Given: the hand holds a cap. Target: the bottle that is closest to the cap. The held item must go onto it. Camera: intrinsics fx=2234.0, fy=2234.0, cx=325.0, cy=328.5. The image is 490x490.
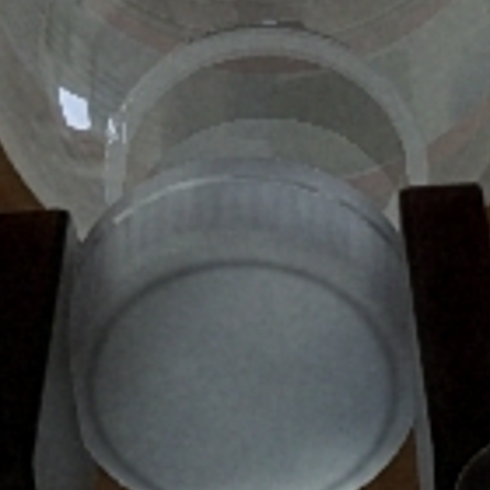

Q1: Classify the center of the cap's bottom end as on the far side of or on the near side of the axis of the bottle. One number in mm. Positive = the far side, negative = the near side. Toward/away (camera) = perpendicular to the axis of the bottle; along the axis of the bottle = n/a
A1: -2.0

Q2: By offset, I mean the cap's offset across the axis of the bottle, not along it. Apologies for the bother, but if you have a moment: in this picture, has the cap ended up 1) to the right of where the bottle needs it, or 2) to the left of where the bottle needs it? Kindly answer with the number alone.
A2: 2

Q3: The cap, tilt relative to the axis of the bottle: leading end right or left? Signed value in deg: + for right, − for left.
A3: +0.2
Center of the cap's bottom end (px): [244, 308]
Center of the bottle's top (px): [266, 241]
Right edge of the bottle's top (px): [409, 243]
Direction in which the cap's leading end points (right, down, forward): [-0.02, -0.56, 0.83]
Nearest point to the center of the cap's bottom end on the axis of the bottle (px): [266, 329]
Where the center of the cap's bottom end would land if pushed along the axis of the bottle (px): [245, 221]
